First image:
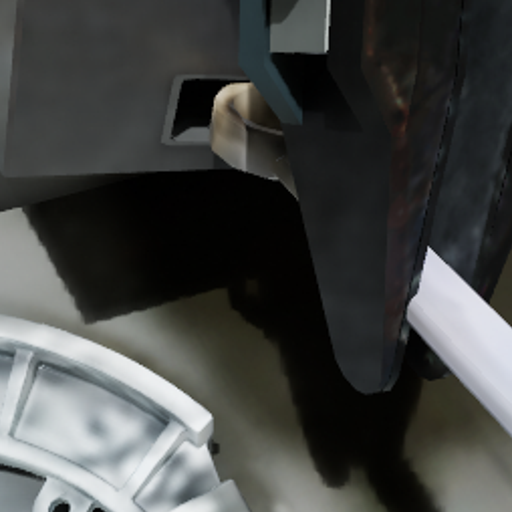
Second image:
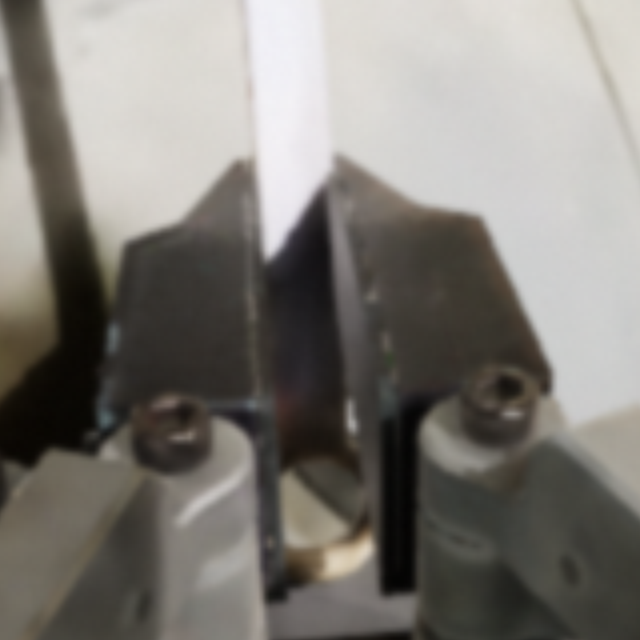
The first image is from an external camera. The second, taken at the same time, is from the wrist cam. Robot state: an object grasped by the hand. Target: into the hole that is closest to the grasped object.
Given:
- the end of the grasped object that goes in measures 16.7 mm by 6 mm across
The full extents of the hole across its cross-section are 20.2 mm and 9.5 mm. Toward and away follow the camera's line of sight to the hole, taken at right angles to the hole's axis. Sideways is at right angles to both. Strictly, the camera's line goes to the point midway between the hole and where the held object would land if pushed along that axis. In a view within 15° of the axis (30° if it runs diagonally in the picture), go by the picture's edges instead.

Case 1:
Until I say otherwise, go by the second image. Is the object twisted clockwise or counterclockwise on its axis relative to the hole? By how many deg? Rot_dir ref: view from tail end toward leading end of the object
Counterclockwise, 3°

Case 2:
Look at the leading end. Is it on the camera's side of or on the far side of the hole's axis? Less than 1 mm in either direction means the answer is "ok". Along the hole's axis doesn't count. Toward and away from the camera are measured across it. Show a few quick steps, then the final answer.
The second image: leading end at [315, 575], hole at [314, 572]
The first image: leading end at [245, 100], hole at [241, 111]
Let g be the gap along the axis, d the offset away from the second image's camera, and s the offset to the right in the second image
s ≈ 0.1 mm
In the second image it looks -0.3 mm out along the axis: 0.95 g + 0.32 d = -0.3
In the first image it looks 1.5 mm across the axis (right is positive): -0.8 d - 0.59 s = 1.5
Solving: g = 0.3 mm, d = -1.9 mm
So: Camera's side

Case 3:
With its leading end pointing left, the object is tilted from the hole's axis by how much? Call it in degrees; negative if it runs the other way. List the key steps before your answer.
Leading end at [315, 575]
50 mm back along its center line: [289, 132]
If it were straight, that would be at [281, 133]
The difference has a component of 8.1 px right
At about 9.14 px/mm, that's 8.1 / 9.14 = 0.9 mm
Its tail end leans asin(0.9 / 50) = 1° that way, so its leading end points left
So: 1

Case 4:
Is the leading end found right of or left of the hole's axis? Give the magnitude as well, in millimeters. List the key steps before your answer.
Leading end at [315, 575], hole at [314, 572]
Gap along the axis ≈ 0.3 mm
Pushed straight in, it lands at [315, 577]
Its miss has a component of 0.7 px right
Scale that way ≈ 8.83 px/mm
Offset = 0.7 / 8.83 = 0.1 mm
So: Right, 0.1 mm

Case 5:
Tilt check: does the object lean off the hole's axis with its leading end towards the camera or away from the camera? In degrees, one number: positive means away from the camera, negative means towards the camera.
1

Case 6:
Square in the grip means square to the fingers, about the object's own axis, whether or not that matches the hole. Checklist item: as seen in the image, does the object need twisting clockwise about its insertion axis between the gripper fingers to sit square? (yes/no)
Yes

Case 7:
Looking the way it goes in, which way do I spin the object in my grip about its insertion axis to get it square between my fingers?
Clockwise

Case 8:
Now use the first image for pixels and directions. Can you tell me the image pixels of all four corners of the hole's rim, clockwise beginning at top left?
[182, 78], [309, 81], [292, 140], [169, 142]

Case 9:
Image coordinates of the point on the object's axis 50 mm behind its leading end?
[465, 329]

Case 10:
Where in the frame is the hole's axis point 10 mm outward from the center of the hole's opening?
[276, 148]

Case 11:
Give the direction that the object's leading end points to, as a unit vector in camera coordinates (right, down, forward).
[-0.51, -0.62, 0.60]

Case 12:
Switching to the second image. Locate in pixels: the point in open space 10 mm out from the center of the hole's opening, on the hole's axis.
[308, 490]

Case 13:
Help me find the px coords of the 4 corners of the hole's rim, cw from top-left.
[226, 567], [396, 552], [407, 576], [224, 592]

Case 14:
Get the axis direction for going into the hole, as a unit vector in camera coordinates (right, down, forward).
[0.08, 0.99, -0.08]

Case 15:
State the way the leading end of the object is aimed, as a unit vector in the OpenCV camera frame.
[0.06, 1.00, -0.07]

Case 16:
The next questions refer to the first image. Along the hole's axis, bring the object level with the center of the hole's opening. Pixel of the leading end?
[244, 99]

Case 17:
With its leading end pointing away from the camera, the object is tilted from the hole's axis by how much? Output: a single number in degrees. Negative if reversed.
1

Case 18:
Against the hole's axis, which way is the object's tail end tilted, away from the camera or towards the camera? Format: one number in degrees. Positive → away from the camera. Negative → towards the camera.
-1
